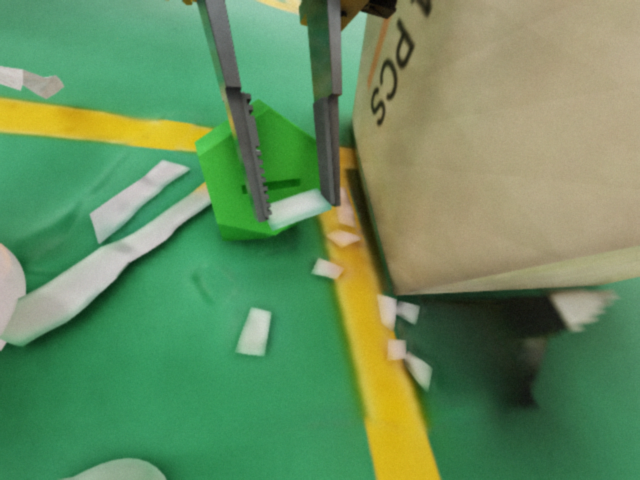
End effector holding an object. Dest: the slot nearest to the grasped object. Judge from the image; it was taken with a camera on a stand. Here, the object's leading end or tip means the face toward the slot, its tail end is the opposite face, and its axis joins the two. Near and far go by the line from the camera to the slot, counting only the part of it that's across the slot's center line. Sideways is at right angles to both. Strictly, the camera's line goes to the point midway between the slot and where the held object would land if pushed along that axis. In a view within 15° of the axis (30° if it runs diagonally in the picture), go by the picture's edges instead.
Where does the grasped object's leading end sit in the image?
[290, 198]
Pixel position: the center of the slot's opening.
[273, 185]
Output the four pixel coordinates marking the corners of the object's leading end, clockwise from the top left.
[260, 205], [317, 187], [317, 191], [261, 209]
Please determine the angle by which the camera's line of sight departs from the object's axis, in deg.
39
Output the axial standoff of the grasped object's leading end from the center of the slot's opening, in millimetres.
22
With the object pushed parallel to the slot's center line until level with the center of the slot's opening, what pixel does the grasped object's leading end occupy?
[278, 182]
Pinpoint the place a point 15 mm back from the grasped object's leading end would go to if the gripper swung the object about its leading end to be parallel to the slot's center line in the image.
[300, 211]
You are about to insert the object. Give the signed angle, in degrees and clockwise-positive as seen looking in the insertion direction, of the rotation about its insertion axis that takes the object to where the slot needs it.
+9°
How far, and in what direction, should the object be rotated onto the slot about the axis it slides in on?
9 degrees clockwise
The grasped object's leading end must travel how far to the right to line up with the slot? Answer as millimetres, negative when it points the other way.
-4
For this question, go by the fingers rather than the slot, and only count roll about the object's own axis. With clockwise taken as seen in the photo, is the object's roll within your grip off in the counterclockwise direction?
Yes
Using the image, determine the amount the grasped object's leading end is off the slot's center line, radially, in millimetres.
4
